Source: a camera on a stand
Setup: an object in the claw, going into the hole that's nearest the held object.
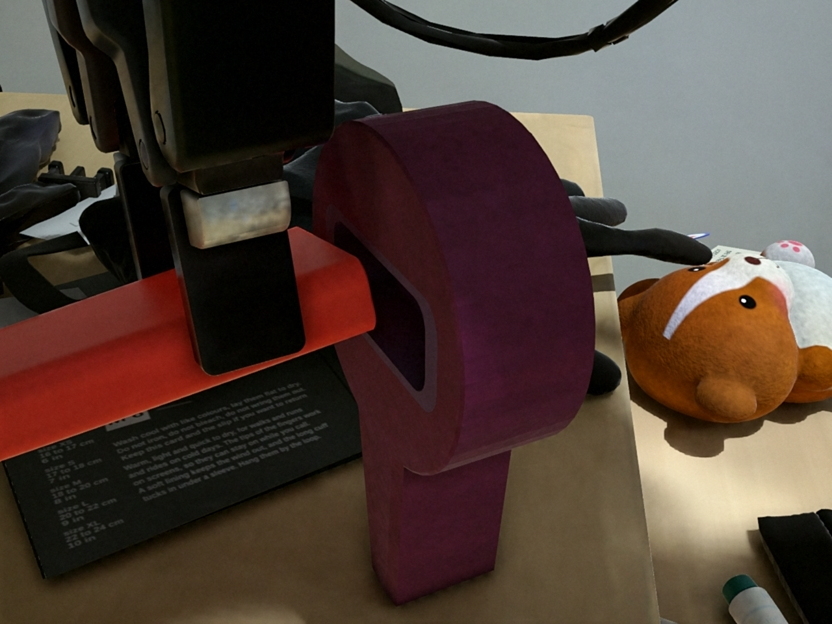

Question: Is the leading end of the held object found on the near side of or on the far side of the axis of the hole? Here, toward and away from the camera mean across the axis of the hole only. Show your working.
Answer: Leading end at [334, 274], hole at [376, 301]
Gap along the axis ≈ 3.2 mm
Pushed straight in, it lands at [346, 271]
Its miss has a component of 21.5 px to the far side
Scale that way ≈ 1.49 px/mm
Offset = 21.5 / 1.49 = 14.4 mm
So: Far side

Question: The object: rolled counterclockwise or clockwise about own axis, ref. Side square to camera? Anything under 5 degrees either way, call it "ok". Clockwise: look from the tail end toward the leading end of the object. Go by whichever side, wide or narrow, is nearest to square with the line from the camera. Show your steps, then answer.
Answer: Across its leading end, its midline runs from [326, 239] to [341, 308]
Square to the camera, that would run from [322, 239] to [346, 310]
So it's rolled about 19° clockwise
So: Clockwise

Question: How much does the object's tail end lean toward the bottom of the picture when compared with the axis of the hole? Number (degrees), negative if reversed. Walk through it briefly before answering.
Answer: Leading end at [334, 274]
50 mm back along its center line: [120, 346]
If it were straight, that would be at [114, 324]
The difference has a component of 23.4 px toward the bottom of the picture
At about 4.73 px/mm, that's 23.4 / 4.73 = 4.9 mm
Its tail end leans asin(4.9 / 50) = 6° that way, so its leading end points toward the top of the picture
So: 6

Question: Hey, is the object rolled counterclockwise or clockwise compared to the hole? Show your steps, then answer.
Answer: Across its leading end, its midline runs from [326, 239] to [341, 308]
Matched to the hole, that would run from [329, 242] to [338, 305]
So it's rolled about 13° counterclockwise
So: Counterclockwise

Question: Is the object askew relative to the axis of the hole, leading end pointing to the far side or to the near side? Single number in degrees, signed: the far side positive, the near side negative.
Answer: 0
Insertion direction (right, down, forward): [0.90, -0.22, 0.38]
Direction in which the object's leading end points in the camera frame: [0.87, -0.32, 0.37]
